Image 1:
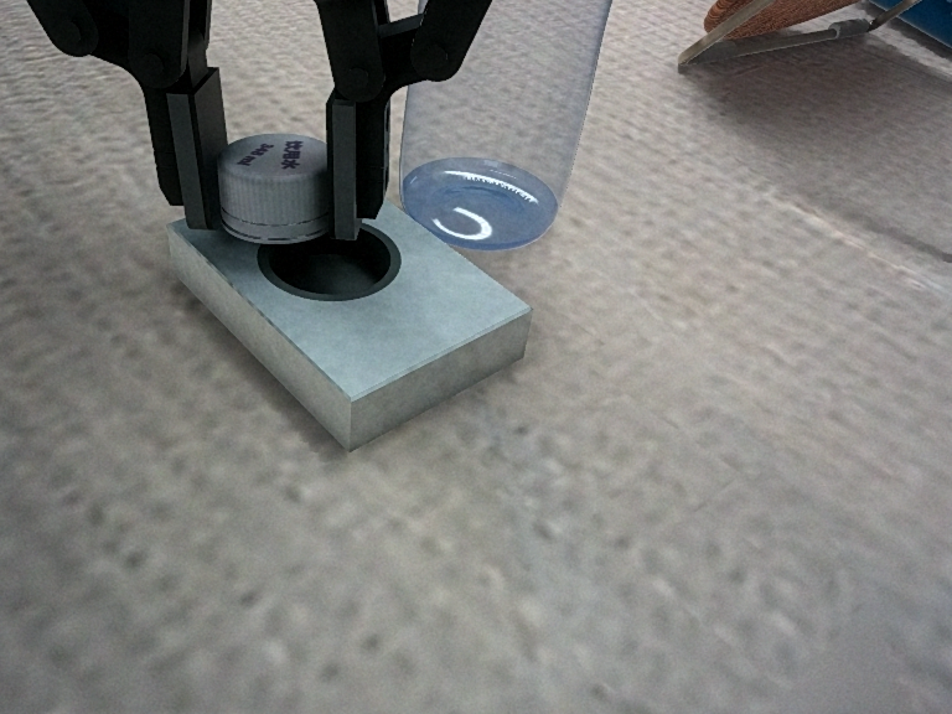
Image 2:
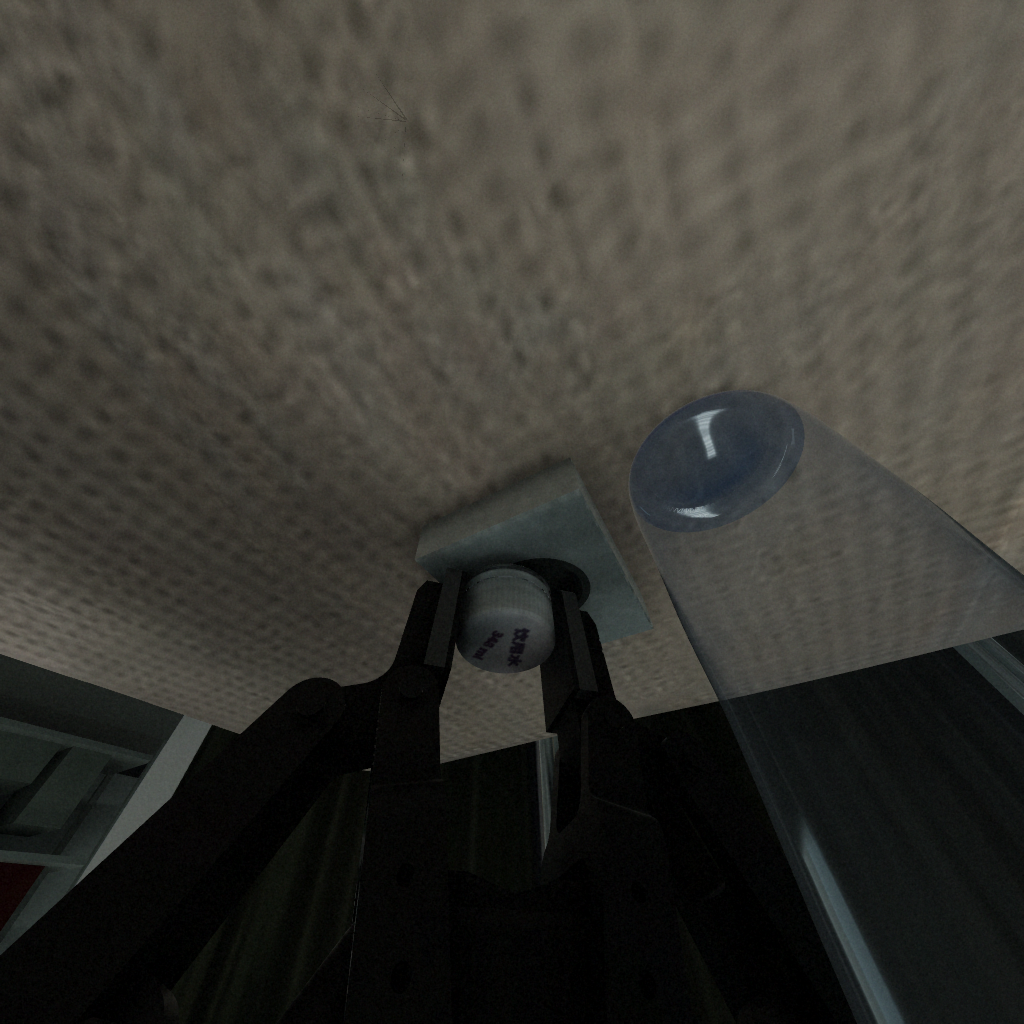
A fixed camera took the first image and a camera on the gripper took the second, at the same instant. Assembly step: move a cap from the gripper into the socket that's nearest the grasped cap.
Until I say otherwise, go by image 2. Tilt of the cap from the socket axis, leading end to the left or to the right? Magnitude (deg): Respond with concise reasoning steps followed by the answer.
Leading end at [505, 598]
10 mm back along its center line: [504, 621]
If it were straight, that would be at [505, 623]
The difference has a component of 0.7 px to the left
At about 3.11 px/mm, that's 0.7 / 3.11 = 0.2 mm
Its back end leans asin(0.2 / 10) = 1° that way, so its leading end points to the right
Answer: right, 1°
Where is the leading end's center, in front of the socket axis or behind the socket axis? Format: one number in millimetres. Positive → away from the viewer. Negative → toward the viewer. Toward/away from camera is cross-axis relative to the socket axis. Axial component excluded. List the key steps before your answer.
Image 2: leading end at [505, 598], socket at [538, 593]
Image 1: leading end at [280, 217], socket at [330, 256]
Let g be the gap along the axis, d the offset away from image 2's camera, and s the offset to the right in image 2
s ≈ -11.9 mm
In image 2 it looks 0.5 mm out along the axis: 0.8 g + 0.6 d + 0.03 s = 0.5
In image 1 it looks 10.3 mm out along the axis: 0.81 g - 0.58 d + 0.1 s = 10.3
Solving: g = 7.8 mm, d = -8.9 mm
Answer: -8.9
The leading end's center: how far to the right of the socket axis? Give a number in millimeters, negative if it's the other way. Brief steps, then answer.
Leading end at [505, 598], socket at [538, 593]
Gap along the axis ≈ 7.8 mm
Pushed straight in, it lands at [505, 580]
Its miss has a component of 32.5 px to the left
Scale that way ≈ 2.72 px/mm
Offset = 32.5 / 2.72 = 11.9 mm
Answer: -11.9
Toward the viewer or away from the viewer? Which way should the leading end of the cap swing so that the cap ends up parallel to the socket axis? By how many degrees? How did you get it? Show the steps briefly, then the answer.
Leading end at [505, 598]
10 mm back along its center line: [504, 621]
If it were straight, that would be at [505, 623]
The difference has a component of 2.2 px toward the viewer
At about 1.77 px/mm, that's 2.2 / 1.77 = 1.2 mm
Its back end leans asin(1.2 / 10) = 7° that way, so its leading end points away from the viewer
Answer: toward, 7°
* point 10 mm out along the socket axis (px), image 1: [330, 226]
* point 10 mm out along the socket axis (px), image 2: [540, 616]
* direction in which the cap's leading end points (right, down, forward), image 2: [0.00, -0.54, 0.84]
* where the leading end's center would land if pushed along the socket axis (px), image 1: [281, 241]
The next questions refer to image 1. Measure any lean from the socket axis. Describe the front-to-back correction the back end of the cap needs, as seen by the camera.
Leaning toward the camera
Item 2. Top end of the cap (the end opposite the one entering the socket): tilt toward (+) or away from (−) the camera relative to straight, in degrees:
-7°
